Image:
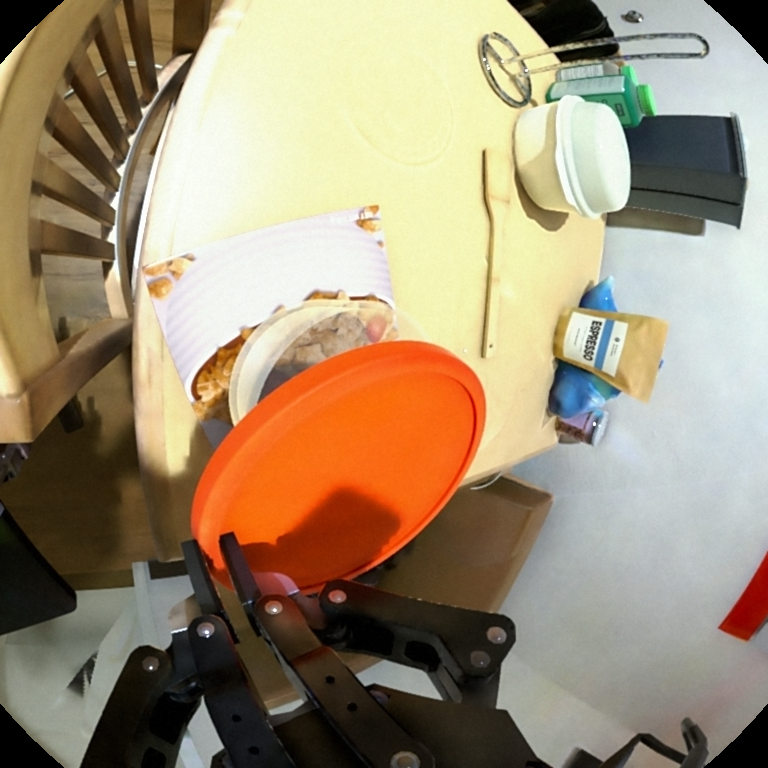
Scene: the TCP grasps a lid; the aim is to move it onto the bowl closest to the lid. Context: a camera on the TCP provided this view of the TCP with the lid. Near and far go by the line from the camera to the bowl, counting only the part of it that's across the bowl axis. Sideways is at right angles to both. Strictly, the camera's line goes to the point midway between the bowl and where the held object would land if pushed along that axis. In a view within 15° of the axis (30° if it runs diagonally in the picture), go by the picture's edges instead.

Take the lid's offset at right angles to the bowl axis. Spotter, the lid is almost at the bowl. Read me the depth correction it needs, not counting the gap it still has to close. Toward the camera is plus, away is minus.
-19.7 mm
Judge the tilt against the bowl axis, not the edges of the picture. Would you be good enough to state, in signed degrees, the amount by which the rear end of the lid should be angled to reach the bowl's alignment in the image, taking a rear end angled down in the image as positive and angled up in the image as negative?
-9°
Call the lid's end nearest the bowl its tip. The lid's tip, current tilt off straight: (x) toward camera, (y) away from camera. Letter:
x
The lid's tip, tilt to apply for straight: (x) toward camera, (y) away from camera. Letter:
y
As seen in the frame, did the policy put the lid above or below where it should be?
Below
